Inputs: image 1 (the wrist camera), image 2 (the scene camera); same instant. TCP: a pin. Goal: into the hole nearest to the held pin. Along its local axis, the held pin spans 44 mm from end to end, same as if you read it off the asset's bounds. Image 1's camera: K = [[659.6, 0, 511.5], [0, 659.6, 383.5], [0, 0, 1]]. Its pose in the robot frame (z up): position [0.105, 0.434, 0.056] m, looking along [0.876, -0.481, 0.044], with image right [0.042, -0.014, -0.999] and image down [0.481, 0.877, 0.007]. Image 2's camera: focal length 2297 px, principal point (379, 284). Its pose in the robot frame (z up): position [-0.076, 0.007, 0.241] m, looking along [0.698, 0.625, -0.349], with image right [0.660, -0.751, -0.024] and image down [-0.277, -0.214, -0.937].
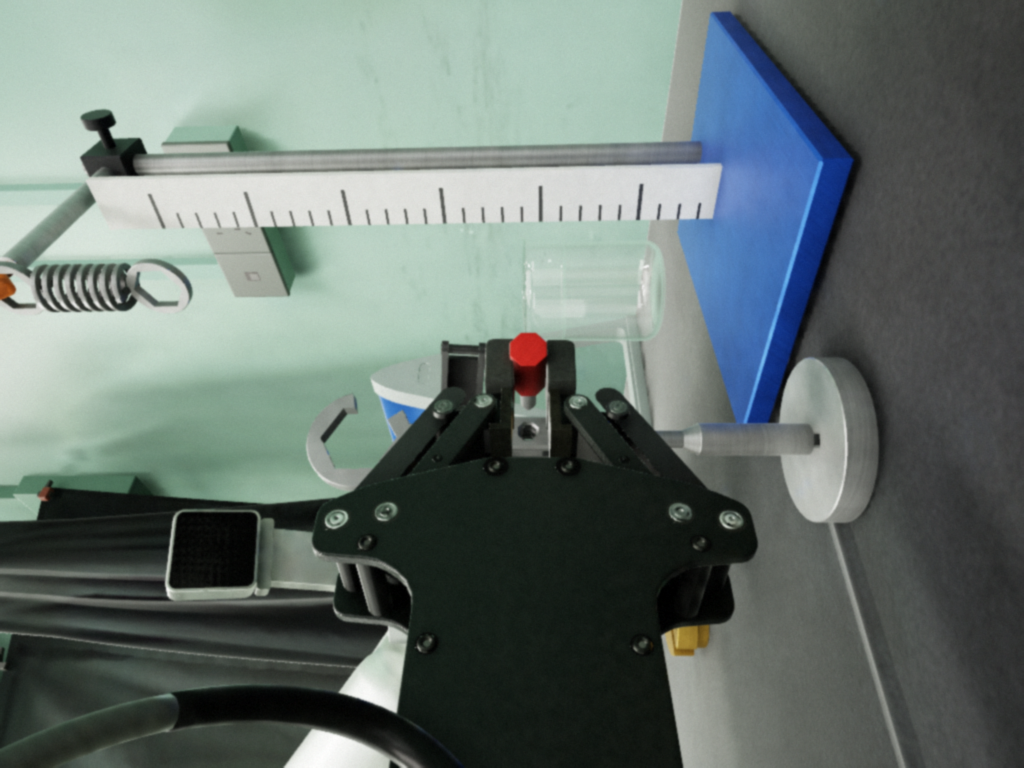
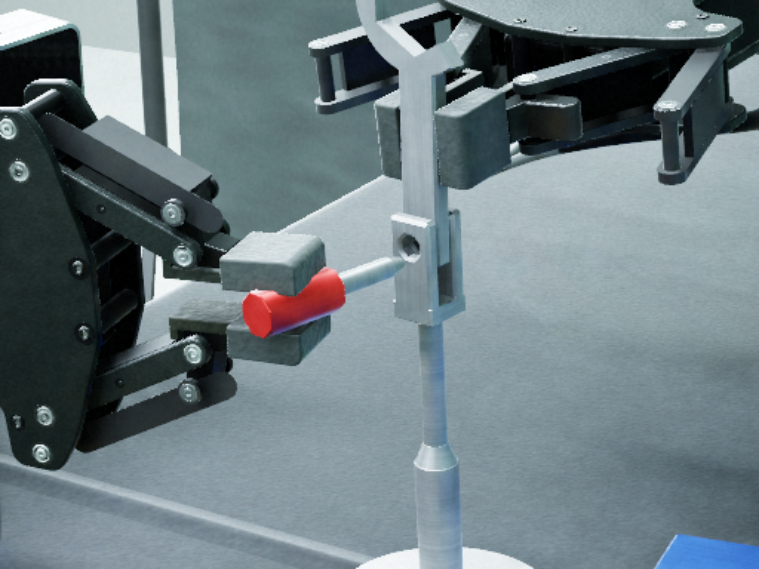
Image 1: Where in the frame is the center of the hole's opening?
(528, 431)
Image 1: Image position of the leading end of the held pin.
(528, 406)
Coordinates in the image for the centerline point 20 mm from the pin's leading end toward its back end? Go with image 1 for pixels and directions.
(528, 383)
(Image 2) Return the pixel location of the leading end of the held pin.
(401, 262)
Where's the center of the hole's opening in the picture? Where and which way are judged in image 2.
(409, 247)
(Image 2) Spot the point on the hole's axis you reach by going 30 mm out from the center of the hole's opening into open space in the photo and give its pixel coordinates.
(323, 286)
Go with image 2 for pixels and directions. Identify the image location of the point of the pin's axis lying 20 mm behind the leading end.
(336, 286)
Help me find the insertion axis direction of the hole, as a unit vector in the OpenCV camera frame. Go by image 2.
[0.66, -0.30, 0.69]
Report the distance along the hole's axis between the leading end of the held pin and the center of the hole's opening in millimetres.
8.6 mm
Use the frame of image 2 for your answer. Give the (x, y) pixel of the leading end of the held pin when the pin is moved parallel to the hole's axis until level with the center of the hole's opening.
(425, 251)
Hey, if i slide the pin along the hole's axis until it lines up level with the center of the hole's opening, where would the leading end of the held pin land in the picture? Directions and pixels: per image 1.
(528, 418)
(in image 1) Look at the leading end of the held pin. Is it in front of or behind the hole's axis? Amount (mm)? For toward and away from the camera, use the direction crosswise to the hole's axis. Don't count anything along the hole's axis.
4.9 mm behind
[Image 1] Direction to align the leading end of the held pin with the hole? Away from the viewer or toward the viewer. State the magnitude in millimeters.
4.9 mm toward
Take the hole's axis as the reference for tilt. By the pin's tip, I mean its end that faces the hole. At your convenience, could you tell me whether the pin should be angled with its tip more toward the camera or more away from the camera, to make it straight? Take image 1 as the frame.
Toward
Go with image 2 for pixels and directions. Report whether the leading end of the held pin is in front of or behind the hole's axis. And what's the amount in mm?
4.3 mm in front
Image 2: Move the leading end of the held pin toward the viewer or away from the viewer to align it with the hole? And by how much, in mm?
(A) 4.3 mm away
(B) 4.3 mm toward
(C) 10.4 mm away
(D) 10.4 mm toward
A
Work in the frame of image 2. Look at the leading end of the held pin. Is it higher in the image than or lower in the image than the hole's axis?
lower
